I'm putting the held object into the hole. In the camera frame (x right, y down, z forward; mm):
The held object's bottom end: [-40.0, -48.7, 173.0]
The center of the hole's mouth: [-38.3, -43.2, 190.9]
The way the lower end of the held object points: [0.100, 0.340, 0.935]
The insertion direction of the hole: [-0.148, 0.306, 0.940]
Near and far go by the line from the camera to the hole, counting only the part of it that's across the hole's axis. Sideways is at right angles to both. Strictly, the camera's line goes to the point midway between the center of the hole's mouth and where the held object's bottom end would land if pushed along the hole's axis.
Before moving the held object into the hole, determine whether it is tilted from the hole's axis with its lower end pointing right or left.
right
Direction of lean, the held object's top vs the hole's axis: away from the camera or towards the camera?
away
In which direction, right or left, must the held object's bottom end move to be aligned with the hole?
right
